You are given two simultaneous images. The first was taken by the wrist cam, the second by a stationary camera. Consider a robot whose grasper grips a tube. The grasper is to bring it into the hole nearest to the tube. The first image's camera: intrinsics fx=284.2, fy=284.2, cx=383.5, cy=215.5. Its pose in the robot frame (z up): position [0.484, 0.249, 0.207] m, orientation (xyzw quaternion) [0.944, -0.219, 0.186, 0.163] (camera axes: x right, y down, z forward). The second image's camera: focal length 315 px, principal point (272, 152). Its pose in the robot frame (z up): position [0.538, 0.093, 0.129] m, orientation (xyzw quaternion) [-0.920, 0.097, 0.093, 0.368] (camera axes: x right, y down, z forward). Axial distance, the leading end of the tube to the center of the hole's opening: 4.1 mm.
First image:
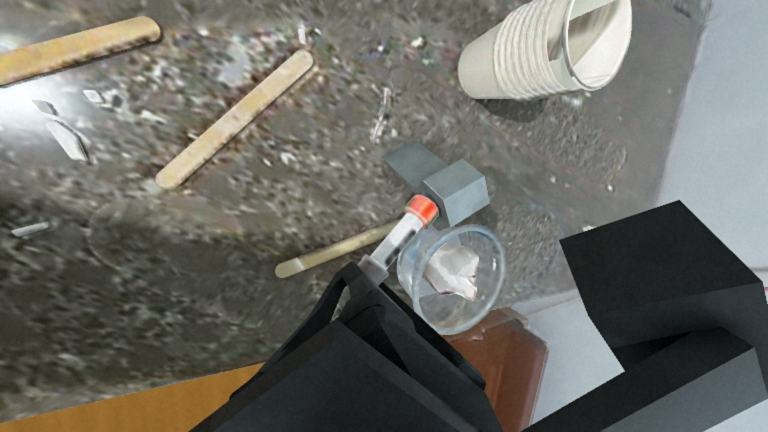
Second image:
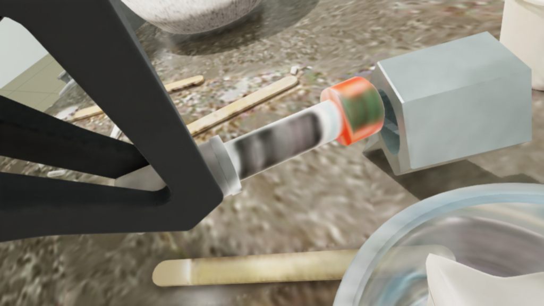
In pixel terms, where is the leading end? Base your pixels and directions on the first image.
(427, 203)

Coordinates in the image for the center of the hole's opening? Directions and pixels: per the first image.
(430, 207)

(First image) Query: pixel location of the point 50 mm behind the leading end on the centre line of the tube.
(377, 264)

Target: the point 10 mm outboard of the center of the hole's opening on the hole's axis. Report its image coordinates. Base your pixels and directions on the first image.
(418, 214)

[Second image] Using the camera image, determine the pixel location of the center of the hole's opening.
(386, 122)

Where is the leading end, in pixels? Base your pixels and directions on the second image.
(368, 103)

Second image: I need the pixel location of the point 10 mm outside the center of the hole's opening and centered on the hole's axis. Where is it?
(356, 130)

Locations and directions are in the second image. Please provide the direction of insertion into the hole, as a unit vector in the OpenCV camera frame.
[0.96, -0.25, -0.10]

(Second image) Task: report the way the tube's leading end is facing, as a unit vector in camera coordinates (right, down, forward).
[0.90, -0.39, 0.19]

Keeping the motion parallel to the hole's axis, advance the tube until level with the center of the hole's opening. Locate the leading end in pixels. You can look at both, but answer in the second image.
(380, 100)

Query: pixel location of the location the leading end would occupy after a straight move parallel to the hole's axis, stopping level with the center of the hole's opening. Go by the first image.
(432, 200)

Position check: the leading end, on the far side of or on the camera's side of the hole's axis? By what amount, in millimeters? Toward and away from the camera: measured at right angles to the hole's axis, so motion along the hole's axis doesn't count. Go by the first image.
camera's side, 7.1 mm

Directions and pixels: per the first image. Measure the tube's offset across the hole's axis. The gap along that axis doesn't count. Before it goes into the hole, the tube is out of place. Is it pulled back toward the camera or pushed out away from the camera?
Pulled back

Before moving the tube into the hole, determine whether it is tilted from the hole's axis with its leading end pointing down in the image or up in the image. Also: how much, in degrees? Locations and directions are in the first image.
up, 18.7°

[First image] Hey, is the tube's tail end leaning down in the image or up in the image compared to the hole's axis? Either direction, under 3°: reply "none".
down

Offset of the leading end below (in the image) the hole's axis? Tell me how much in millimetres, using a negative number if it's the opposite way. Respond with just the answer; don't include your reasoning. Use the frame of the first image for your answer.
-2.9

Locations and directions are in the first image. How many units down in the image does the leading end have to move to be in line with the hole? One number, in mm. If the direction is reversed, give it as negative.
2.9

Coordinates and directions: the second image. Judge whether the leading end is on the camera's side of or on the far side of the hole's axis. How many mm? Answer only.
far side, 0.8 mm
